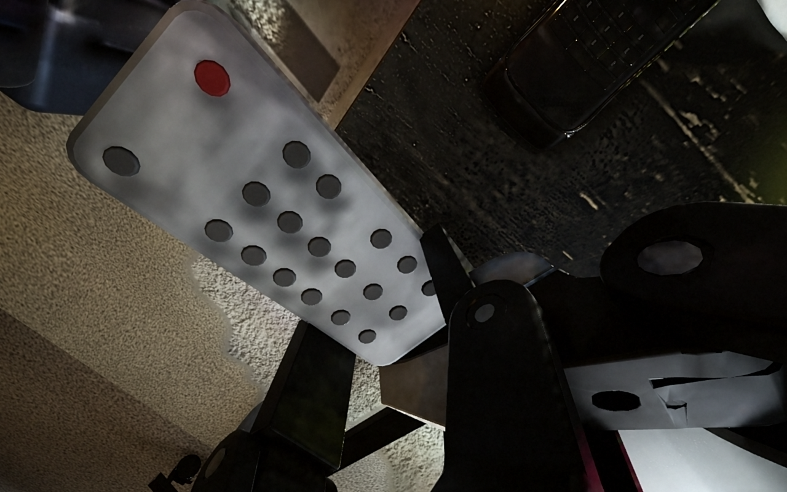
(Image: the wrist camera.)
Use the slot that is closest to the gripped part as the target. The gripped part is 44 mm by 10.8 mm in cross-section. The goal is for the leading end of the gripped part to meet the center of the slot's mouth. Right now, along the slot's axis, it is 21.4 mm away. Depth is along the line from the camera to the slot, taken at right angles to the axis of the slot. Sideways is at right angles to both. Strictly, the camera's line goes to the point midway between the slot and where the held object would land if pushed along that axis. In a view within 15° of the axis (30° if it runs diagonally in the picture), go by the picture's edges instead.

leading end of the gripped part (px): [426, 328]
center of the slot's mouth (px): [439, 332]
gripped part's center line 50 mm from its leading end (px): [323, 240]
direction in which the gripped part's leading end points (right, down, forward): [0.62, 0.63, 0.47]
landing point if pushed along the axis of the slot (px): [451, 350]
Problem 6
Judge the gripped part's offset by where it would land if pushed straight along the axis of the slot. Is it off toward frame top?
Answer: No
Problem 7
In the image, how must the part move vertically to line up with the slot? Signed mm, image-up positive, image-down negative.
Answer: +2.4 mm
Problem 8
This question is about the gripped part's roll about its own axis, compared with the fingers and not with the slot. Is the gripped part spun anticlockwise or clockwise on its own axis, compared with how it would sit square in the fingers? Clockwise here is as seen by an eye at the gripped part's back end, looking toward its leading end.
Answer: anticlockwise
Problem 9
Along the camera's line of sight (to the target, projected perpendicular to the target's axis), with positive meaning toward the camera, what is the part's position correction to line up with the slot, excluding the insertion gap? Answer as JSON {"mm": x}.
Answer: {"mm": -9.7}
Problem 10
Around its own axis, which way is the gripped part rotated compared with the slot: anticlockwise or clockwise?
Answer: anticlockwise
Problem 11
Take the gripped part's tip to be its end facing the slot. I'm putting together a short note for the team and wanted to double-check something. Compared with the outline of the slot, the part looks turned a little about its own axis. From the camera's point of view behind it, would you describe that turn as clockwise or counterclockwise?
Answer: Counterclockwise
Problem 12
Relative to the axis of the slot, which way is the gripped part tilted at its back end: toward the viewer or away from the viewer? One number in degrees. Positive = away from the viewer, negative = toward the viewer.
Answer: +9
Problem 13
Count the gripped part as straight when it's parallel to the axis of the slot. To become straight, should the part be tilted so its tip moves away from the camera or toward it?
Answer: It should be tilted so its tip moves away from the camera.
